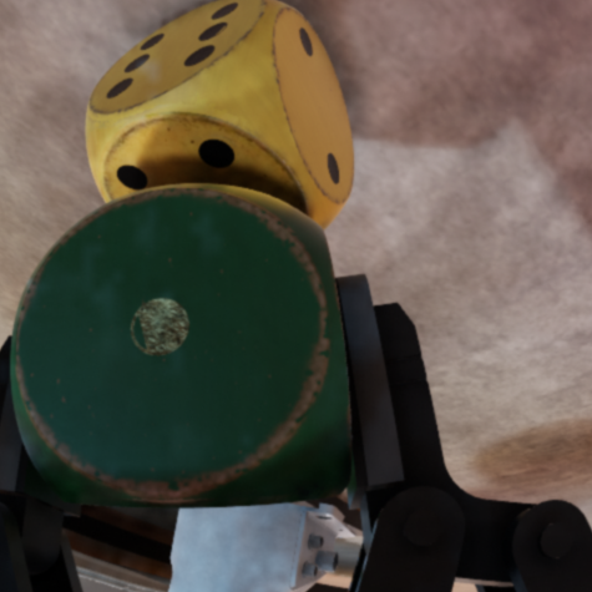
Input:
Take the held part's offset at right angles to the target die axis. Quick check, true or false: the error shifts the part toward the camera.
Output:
False
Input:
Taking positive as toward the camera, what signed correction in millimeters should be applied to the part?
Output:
+2.0 mm
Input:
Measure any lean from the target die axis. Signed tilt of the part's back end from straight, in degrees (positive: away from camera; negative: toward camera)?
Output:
+7°
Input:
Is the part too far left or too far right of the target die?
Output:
right
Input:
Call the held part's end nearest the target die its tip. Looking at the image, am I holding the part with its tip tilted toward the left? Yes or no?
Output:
Yes
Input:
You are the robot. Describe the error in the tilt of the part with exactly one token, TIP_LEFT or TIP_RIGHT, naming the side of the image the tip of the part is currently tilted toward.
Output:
TIP_LEFT
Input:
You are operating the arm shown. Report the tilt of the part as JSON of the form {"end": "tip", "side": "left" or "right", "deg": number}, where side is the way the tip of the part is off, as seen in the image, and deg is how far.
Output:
{"end": "tip", "side": "left", "deg": 18}
